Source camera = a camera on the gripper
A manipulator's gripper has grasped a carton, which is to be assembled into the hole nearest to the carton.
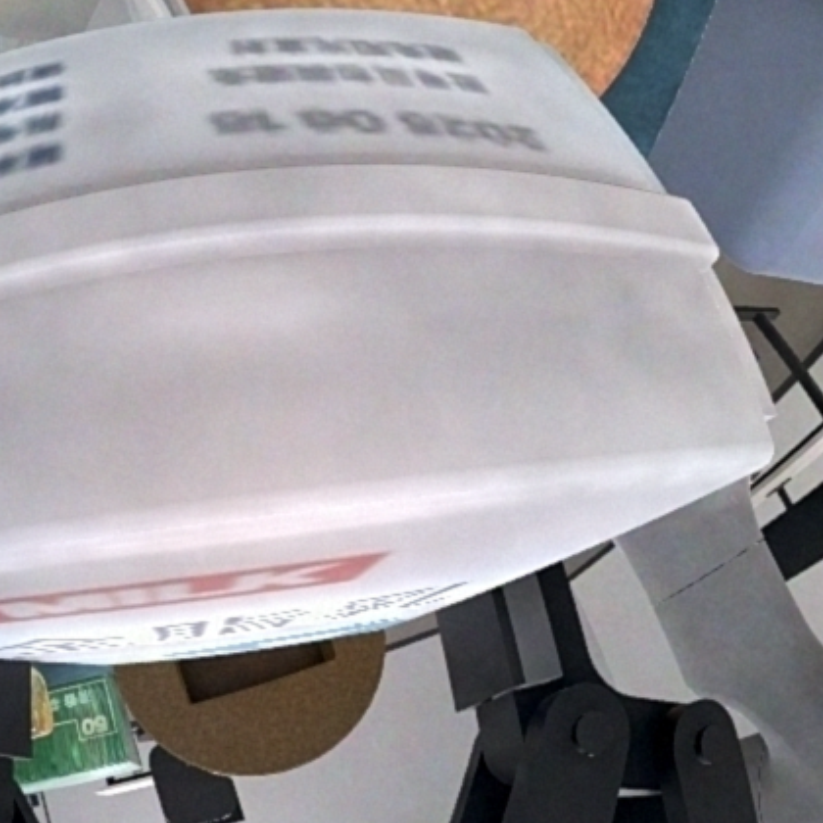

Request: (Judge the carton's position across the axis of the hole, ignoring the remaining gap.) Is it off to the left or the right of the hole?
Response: left
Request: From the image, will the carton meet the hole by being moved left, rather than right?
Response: No
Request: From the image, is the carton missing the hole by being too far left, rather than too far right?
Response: Yes
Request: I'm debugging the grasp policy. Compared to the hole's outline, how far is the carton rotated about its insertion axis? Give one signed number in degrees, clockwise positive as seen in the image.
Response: 11°
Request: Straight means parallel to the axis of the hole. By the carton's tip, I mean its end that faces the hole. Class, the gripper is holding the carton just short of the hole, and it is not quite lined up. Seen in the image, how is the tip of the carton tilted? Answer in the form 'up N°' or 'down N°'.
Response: up 12°
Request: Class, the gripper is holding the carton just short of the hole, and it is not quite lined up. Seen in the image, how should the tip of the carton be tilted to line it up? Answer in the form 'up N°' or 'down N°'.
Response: down 12°
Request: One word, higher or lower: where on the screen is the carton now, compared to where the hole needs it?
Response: lower
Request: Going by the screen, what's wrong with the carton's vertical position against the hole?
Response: It's low
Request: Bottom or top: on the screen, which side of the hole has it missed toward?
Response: bottom
